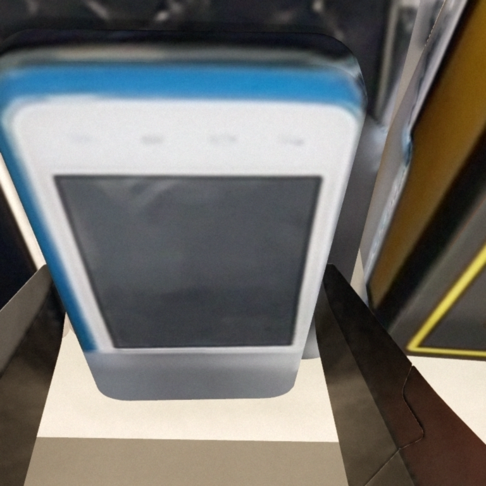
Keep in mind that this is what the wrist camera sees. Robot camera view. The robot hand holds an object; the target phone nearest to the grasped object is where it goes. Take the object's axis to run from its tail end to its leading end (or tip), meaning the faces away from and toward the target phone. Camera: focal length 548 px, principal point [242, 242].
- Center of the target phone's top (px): [206, 229]
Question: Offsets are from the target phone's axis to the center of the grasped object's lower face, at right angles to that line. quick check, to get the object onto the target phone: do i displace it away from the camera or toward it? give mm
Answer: toward the camera, 9.1 mm
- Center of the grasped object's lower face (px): [191, 260]
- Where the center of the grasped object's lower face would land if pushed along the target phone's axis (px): [192, 251]
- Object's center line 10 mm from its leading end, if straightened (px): [188, 294]
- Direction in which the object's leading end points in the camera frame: [-0.03, -0.78, 0.62]
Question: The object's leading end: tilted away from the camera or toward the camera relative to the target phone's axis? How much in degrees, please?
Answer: 0 degrees
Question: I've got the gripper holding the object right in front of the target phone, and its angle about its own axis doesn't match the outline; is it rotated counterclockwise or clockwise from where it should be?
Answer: It's rotated 3° clockwise from where it should be.
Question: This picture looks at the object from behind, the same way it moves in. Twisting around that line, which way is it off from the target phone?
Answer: Clockwise.
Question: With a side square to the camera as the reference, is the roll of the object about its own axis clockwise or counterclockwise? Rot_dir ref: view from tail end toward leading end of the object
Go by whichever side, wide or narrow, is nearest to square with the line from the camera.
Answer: Counterclockwise
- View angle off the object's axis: 53 degrees
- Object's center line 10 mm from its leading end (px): [190, 294]
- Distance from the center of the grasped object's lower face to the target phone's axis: 9.7 mm
